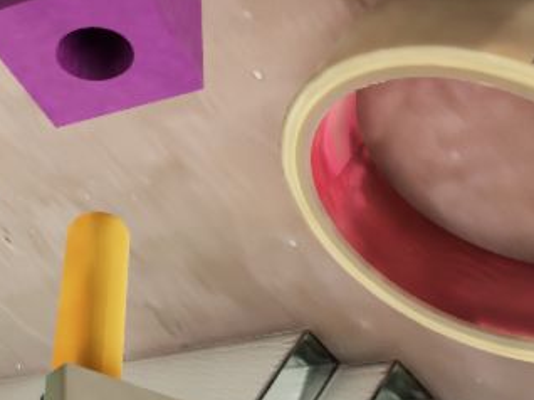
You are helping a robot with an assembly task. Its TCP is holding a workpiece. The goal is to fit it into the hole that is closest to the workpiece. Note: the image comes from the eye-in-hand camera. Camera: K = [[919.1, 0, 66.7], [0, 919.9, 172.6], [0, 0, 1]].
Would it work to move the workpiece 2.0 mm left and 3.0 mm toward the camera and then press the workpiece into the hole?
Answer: No. Tilt the workpiece's back end 6 degrees away from the camera, pivoting on its leading end. Then make that move, and push it straight in.
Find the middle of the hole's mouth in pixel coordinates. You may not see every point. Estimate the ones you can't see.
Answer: (94, 54)
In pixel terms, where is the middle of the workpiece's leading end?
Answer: (99, 220)
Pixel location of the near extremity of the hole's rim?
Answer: (95, 27)
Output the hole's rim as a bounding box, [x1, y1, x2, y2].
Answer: [55, 26, 134, 80]
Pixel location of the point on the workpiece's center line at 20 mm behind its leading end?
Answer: (89, 339)
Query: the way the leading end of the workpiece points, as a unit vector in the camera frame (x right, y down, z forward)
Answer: [0.09, -0.76, 0.65]
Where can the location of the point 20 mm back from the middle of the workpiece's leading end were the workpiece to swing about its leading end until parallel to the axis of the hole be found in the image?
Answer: (93, 347)
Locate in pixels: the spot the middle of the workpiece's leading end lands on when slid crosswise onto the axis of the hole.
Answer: (86, 208)
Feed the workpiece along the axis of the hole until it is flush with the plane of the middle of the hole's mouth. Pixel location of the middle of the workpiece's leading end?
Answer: (106, 67)
